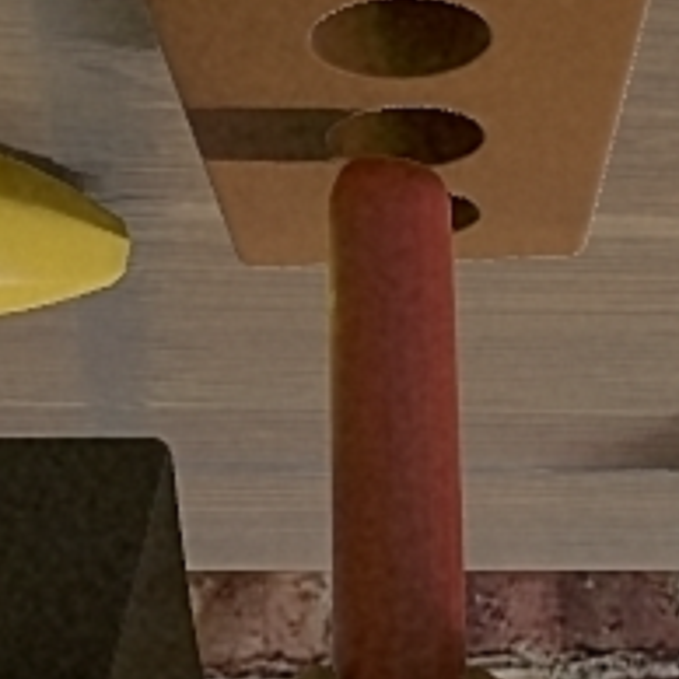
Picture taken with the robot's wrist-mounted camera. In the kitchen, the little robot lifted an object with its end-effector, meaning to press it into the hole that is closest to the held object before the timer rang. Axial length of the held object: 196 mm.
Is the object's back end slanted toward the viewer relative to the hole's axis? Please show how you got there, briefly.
If it were straight, the object would be seen about 68° from end-on
It's seen about 64° from end-on
Its back end leans 68 - 64 = 4° toward the viewer, so its leading end points away from the viewer
Answer: Yes
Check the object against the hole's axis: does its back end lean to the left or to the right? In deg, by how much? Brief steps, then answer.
Leading end at x=387, y=165
30 mm back along its center line: x=373, y=411
If it were straight, that would be at x=397, y=416
The difference has a component of 23.7 px to the left
At about 8.91 px/mm, that's 23.7 / 8.91 = 2.7 mm
Its back end leans asin(2.7 / 30) = 5° that way, so its leading end points to the right
Answer: 5 degrees left
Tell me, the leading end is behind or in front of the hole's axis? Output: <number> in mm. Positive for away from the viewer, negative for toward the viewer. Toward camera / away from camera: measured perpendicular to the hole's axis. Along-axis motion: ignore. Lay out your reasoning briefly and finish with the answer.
Leading end at x=387, y=165, hole at x=405, y=139
Gap along the axis ≈ 4.3 mm
Pushed straight in, it lands at x=386, y=133
Its miss has a component of 6.5 px toward the viewer
Scale that way ≈ 3.19 px/mm
Offset = 6.5 / 3.19 = 2.0 mm
Answer: -2.0
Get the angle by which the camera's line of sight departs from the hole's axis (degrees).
67
